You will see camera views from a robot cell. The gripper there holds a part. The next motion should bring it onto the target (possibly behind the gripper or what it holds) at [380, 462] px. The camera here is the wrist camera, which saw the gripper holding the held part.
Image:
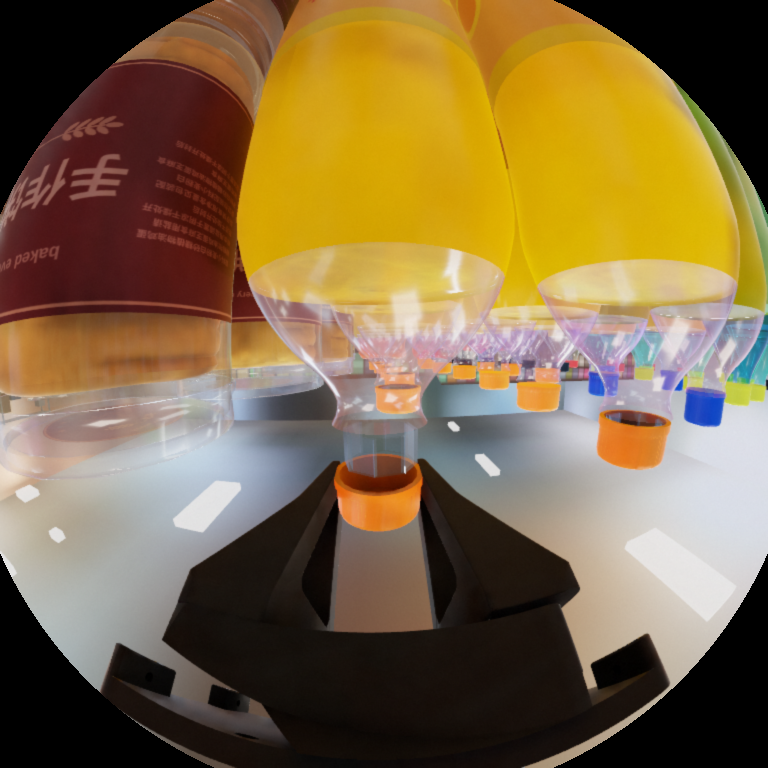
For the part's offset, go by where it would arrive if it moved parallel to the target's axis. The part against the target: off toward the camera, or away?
toward the camera
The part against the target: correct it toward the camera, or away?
away
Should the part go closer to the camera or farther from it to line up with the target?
Farther
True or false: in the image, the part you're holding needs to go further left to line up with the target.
False
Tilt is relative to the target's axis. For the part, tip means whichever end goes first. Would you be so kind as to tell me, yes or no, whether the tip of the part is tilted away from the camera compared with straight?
No
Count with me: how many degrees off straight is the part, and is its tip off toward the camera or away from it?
4 degrees, toward the camera.
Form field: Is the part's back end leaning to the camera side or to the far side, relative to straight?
The back end leans 4° to the far side.
